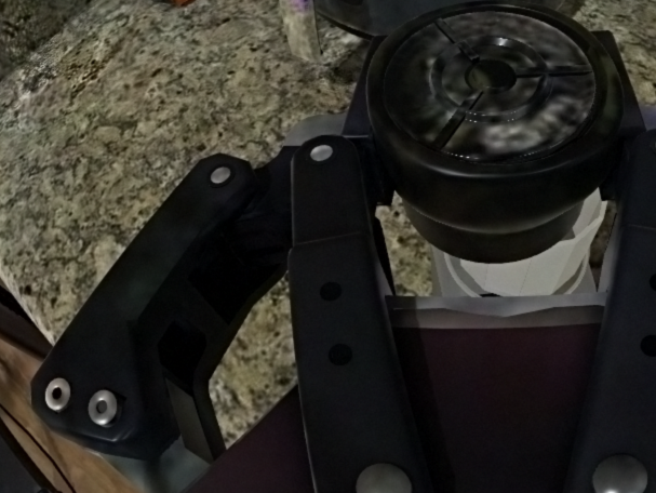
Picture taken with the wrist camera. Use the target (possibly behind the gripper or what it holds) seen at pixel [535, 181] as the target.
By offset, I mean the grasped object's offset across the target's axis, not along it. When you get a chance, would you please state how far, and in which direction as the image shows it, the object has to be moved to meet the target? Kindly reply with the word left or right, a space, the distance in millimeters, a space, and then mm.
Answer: right 10.9 mm
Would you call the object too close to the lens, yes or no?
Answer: Yes
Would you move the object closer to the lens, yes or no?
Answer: No
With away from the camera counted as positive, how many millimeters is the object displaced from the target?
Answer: -6.3 mm
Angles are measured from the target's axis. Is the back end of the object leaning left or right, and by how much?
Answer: Left, 4°
